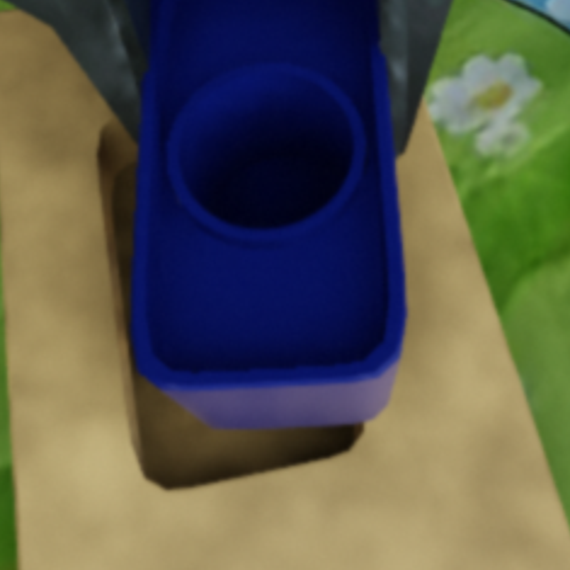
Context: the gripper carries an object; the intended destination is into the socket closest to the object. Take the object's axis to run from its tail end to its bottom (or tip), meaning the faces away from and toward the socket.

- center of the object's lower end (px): (286, 235)
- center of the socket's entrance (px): (221, 267)
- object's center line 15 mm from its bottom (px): (274, 182)
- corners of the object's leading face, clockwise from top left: (195, 80), (369, 68), (398, 424), (187, 435)
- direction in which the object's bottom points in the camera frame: [0.08, 0.47, 0.88]
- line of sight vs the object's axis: 23°
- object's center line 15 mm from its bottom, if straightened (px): (289, 175)
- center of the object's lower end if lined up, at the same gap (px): (220, 255)
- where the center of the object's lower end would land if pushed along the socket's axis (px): (286, 246)
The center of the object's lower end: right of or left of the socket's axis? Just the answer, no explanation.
right
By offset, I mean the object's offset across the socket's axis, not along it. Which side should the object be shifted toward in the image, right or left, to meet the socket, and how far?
Left, 8 mm
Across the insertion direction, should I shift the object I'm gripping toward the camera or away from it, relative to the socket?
I should shift it toward the camera.
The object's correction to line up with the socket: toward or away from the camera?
Toward
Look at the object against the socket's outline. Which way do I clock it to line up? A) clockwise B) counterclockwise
B
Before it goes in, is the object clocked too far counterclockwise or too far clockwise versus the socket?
clockwise
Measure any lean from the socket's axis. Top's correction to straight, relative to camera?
3° away from the camera.
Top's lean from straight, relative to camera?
3° toward the camera.
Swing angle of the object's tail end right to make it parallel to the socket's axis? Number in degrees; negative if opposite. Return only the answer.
7
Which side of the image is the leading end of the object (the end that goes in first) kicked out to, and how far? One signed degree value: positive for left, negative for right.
-7°
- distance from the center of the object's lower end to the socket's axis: 8 mm
